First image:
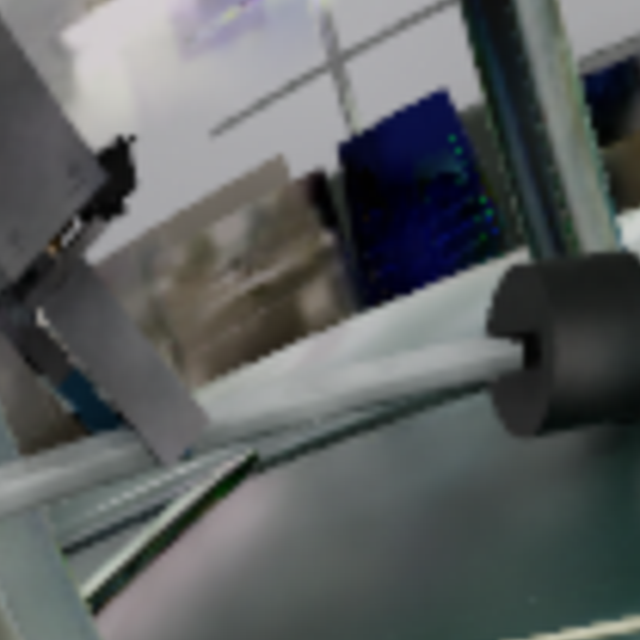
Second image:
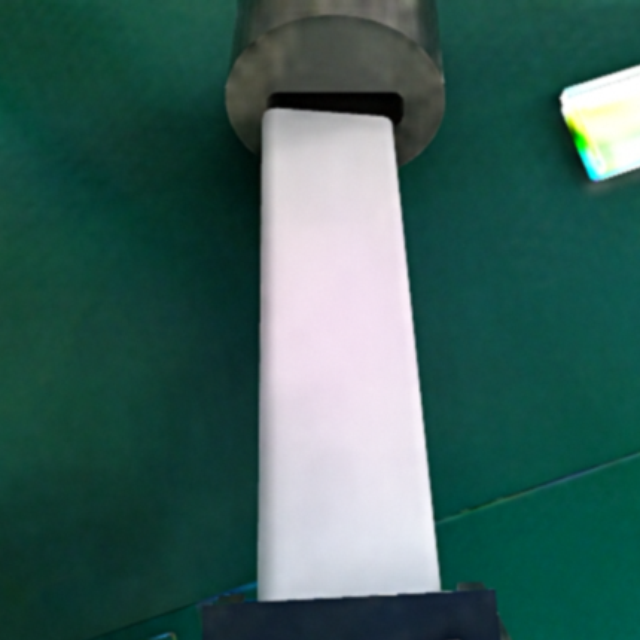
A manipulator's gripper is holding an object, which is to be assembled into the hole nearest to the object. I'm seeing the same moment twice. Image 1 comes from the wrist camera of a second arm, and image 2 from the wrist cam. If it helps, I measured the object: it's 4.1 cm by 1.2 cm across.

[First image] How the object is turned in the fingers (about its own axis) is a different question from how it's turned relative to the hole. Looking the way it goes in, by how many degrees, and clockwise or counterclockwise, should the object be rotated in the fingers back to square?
It should be rotated 10° counterclockwise back to square.
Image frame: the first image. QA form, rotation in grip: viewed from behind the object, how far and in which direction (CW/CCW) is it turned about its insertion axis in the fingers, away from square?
10° CW
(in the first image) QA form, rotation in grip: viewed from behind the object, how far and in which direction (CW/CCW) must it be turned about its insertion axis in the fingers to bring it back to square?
10° CCW
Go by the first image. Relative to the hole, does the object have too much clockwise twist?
Yes.
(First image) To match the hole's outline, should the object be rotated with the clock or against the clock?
against
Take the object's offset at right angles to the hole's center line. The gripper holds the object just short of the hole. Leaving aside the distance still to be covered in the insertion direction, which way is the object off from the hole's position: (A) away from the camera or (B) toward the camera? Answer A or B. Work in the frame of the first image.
A
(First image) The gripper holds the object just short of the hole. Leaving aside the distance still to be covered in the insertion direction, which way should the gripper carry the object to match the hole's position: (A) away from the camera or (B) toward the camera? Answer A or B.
B
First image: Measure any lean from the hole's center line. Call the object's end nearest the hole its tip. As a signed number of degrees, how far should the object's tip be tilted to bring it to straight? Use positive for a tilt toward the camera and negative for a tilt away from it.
+3°
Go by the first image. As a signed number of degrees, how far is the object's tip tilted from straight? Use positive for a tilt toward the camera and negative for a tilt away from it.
-3°
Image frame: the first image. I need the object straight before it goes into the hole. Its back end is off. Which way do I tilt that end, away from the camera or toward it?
Away from the camera.
